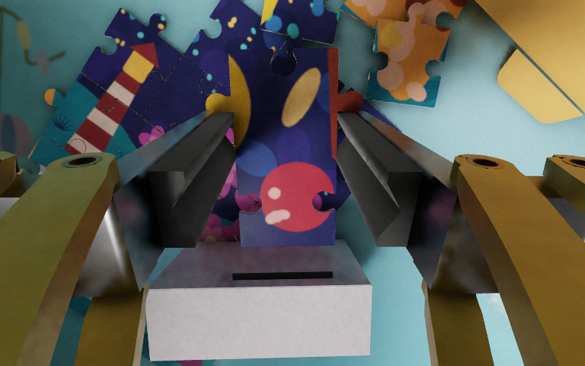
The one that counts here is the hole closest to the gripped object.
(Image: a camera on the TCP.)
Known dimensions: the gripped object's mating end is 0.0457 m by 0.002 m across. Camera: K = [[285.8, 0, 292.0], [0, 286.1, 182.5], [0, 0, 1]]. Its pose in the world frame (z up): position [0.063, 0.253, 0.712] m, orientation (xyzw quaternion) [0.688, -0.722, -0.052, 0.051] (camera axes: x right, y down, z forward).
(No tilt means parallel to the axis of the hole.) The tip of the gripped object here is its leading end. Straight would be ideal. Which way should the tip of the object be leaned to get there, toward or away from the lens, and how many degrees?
Toward the lens, 5°

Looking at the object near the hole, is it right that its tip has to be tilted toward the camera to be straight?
Yes

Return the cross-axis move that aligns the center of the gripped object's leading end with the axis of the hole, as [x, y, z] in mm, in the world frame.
[0.1, 2.8, 0.3]

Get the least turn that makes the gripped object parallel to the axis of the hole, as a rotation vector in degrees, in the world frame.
[0, 5, -1]

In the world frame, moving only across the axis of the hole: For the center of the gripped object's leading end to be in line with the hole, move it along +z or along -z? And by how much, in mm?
0 mm

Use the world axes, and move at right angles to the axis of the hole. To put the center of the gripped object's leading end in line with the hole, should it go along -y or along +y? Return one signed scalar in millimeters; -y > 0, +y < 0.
-3

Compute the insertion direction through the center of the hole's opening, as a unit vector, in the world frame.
[-1.00, 0.04, 0.00]

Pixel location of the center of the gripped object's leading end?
[288, 245]

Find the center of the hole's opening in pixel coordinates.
[282, 275]

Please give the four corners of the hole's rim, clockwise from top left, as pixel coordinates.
[232, 273], [332, 271], [335, 278], [229, 280]

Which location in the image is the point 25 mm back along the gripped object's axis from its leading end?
[286, 196]

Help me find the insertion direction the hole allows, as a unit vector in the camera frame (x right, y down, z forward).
[0.01, 0.99, 0.14]

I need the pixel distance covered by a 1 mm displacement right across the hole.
2.0

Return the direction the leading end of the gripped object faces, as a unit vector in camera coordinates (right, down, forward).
[0.02, 0.97, 0.23]

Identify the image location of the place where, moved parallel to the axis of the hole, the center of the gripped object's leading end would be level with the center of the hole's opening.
[288, 275]

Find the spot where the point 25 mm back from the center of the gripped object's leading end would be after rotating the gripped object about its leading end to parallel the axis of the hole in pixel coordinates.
[287, 195]

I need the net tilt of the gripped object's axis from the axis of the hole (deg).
5
